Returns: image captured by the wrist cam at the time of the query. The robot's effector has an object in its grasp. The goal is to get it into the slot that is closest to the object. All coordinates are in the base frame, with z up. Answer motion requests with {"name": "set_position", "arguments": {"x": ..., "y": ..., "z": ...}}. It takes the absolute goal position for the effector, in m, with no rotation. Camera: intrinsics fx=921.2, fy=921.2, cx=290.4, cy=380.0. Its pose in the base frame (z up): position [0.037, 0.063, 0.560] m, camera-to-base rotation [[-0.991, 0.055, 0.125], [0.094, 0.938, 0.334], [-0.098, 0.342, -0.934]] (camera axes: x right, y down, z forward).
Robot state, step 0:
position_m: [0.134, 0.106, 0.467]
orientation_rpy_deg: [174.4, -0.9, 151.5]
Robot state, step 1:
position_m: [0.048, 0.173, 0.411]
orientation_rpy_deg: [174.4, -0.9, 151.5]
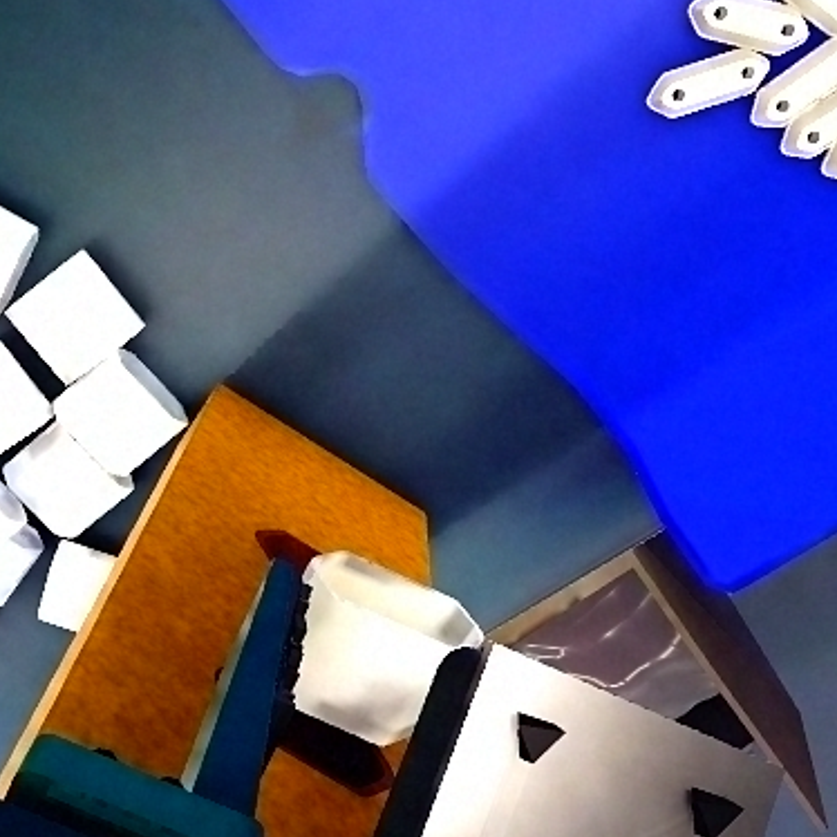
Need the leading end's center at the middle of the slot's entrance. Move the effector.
{"name": "set_position", "arguments": {"x": 0.054, "y": 0.181, "z": 0.411}}
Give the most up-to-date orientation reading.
[174.4, -0.9, 151.5]
